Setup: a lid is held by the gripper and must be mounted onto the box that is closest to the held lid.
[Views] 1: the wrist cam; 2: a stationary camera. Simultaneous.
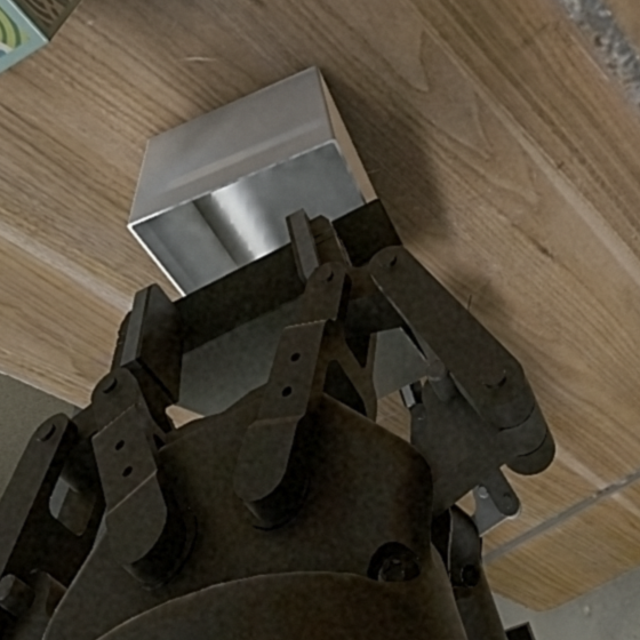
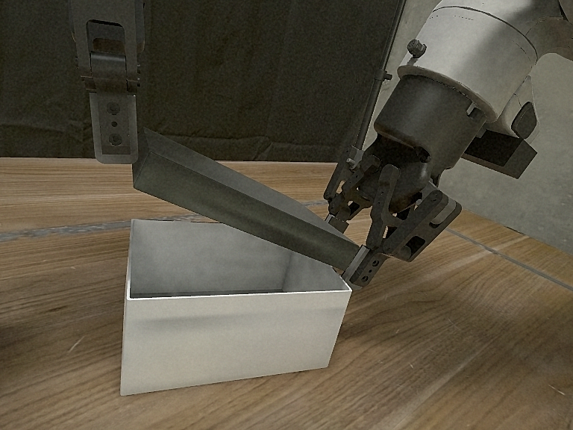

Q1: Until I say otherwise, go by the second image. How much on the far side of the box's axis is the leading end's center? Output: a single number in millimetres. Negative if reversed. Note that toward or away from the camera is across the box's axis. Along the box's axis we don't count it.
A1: 7
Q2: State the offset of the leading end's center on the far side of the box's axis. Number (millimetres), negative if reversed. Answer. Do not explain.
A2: 7
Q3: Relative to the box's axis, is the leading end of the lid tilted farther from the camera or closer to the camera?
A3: closer
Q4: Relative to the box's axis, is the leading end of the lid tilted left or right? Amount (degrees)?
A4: 17° left
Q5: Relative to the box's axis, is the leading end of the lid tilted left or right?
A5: left
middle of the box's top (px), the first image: [296, 287]
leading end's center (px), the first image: [315, 326]
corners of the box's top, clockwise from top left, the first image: [125, 225], [336, 136], [432, 336], [266, 400]
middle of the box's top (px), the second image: [236, 253]
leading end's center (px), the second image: [235, 209]
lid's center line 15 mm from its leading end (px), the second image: [244, 192]
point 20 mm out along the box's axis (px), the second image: [241, 230]
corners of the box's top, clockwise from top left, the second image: [130, 218], [299, 226], [353, 291], [126, 300]
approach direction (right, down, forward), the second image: [-0.22, 0.90, 0.37]
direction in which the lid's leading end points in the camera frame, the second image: [-0.47, 0.87, 0.13]
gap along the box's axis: 34 mm
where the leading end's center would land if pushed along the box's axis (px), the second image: [228, 247]
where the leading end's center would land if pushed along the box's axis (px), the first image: [307, 275]
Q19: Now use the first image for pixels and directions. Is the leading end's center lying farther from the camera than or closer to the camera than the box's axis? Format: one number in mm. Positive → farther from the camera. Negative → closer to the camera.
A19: -7
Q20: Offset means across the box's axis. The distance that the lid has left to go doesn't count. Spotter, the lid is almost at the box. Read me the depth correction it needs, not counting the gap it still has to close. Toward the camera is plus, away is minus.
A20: -7 mm
